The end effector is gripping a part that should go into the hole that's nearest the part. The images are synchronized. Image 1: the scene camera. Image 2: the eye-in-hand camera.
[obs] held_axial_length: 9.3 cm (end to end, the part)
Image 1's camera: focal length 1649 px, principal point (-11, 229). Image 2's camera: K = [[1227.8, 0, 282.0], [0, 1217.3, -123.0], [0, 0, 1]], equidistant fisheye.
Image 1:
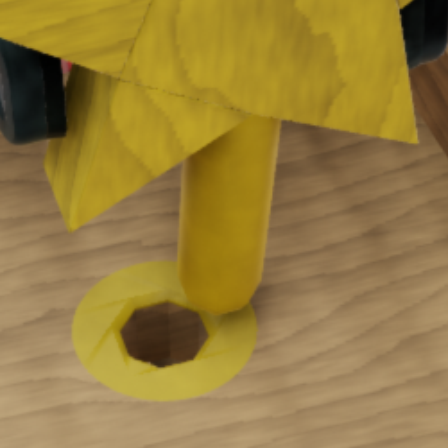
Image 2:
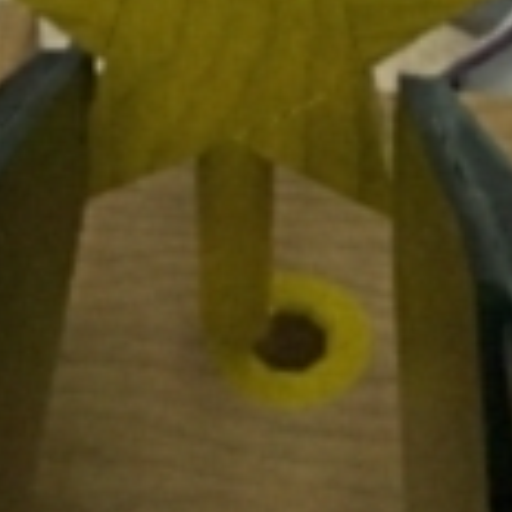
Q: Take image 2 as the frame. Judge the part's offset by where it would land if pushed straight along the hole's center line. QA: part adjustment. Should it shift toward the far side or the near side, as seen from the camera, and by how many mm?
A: Far side, 0.9 mm
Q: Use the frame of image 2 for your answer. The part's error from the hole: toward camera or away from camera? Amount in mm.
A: Toward camera, 0.9 mm.
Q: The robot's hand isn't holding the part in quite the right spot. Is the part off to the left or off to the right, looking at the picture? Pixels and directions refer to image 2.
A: It's off to the left.
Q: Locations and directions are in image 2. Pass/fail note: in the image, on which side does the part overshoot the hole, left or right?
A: Left
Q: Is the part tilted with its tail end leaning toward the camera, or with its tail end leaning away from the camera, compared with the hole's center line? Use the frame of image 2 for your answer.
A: Away
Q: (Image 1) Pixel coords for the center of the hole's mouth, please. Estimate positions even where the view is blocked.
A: (163, 328)
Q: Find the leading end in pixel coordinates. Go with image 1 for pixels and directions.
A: (217, 289)
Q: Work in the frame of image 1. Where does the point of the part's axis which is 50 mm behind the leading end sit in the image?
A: (241, 21)
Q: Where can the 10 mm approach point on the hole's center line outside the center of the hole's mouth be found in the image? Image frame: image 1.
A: (161, 276)
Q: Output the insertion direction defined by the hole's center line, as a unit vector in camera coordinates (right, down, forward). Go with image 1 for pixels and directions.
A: [0.10, 0.70, 0.71]
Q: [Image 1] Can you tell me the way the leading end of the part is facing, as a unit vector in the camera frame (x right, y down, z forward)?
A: [0.06, 0.59, 0.80]
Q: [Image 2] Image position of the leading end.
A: (235, 329)
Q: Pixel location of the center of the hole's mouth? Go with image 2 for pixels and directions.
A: (289, 338)
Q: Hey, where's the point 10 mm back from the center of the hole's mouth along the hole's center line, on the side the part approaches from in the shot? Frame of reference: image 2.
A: (291, 300)
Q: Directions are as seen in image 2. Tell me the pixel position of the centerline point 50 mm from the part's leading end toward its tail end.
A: (235, 55)
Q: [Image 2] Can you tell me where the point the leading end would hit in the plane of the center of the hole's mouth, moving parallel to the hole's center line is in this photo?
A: (236, 342)
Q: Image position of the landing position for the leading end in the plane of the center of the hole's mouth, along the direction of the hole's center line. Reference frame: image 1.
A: (217, 306)
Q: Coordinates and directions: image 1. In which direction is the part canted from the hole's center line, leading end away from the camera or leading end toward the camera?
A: Away
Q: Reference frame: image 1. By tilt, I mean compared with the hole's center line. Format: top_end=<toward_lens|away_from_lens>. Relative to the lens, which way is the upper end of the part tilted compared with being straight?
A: top_end=toward_lens
